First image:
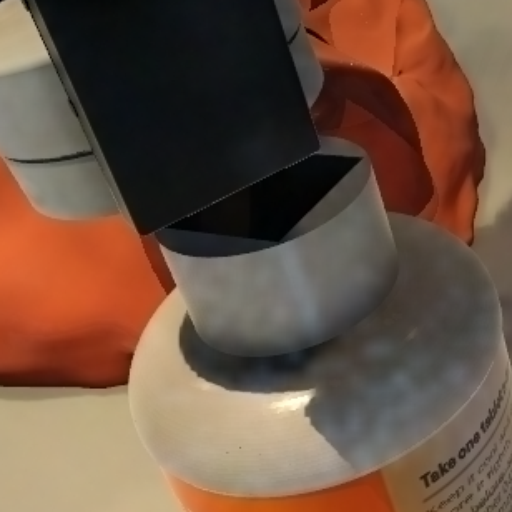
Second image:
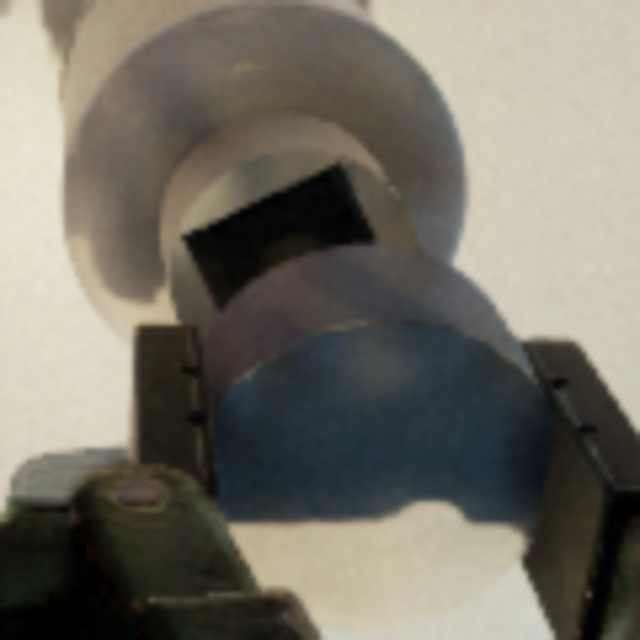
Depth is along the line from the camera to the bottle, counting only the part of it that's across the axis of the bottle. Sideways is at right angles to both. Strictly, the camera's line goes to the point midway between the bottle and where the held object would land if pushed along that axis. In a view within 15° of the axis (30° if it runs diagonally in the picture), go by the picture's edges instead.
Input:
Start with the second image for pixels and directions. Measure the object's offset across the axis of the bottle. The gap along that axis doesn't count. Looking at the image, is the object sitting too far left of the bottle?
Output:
No

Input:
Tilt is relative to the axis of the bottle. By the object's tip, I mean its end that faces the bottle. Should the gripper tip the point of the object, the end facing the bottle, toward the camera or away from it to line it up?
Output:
Away from it

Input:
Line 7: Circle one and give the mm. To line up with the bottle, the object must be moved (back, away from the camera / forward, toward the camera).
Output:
Forward, toward the camera, 10.2 mm

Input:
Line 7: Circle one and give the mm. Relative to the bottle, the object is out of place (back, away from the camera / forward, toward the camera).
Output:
Back, away from the camera, 10.2 mm

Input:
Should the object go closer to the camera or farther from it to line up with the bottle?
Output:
Closer

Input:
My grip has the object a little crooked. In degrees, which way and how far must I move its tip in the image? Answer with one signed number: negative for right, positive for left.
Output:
5°

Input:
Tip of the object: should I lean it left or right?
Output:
Left.

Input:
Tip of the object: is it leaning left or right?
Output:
Right.
